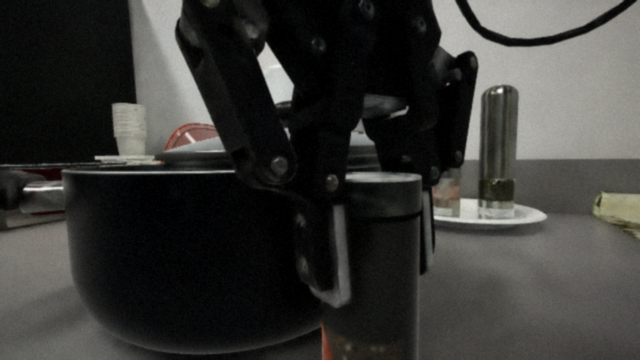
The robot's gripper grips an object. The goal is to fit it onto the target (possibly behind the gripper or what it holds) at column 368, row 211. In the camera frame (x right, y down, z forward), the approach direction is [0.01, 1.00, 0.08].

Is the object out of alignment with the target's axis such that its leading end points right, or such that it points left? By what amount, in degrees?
0°
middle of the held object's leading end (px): [369, 206]
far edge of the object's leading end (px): [369, 198]
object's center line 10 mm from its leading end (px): [369, 182]
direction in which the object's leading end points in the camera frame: [0.01, 1.00, 0.08]
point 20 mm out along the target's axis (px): [369, 163]
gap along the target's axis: 2.2 mm
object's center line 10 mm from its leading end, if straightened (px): [369, 182]
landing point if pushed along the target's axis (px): [369, 211]
